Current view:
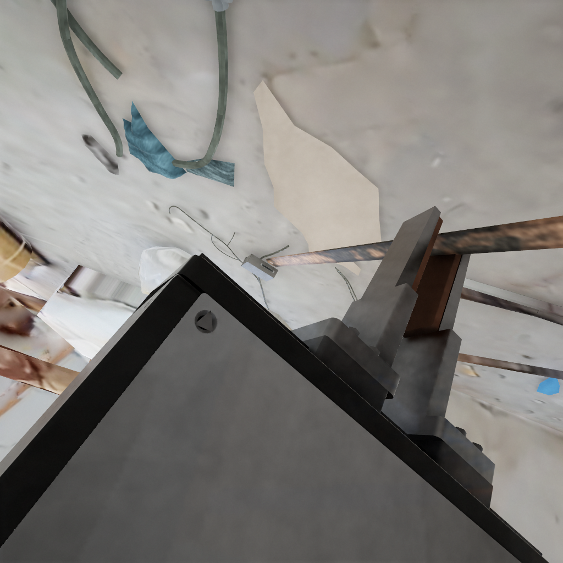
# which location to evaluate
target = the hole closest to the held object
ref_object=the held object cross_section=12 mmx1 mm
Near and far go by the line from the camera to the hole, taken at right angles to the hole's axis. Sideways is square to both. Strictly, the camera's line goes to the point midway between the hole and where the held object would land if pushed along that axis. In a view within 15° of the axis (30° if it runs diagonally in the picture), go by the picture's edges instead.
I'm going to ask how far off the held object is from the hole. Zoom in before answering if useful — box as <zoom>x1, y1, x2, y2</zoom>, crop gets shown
<zoom>210, 210, 310, 310</zoom>
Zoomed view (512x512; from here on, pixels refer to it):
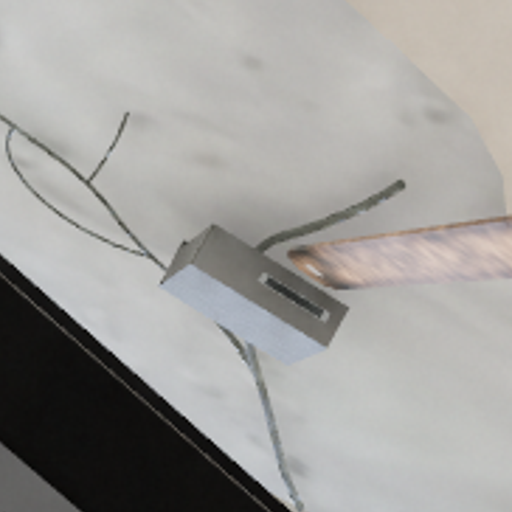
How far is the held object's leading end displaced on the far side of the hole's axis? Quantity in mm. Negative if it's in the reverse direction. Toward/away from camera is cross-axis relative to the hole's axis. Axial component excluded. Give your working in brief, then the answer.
Leading end at (304, 269), hole at (294, 297)
Gap along the axis ≈ 2.9 mm
Pushed straight in, it lands at (300, 271)
Its miss has a component of 17.3 px away from the camera
Scale that way ≈ 4.97 px/mm
Offset = 17.3 / 4.97 = 3.5 mm
Final answer: 3.5
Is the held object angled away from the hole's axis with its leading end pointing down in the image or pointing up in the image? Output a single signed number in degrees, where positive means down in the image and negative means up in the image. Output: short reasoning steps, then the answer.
Leading end at (304, 269)
50 mm back along its center line: (389, 260)
If it were straight, that would be at (387, 222)
The difference has a component of 34.5 px down in the image
At about 6.01 px/mm, that's 34.5 / 6.01 = 5.7 mm
Its tail end leans asin(5.7 / 50) = 7° that way, so its leading end points up in the image
Final answer: -7
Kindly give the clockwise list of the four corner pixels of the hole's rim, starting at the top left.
(268, 276), (324, 310), (320, 318), (264, 283)
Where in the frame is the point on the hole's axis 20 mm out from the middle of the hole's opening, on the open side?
(324, 281)
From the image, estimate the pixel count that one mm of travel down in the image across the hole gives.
5.2
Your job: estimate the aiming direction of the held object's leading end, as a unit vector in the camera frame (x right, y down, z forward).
[-0.31, -0.02, 0.95]
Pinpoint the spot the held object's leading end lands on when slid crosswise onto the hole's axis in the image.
(298, 295)
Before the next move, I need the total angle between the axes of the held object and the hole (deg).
7
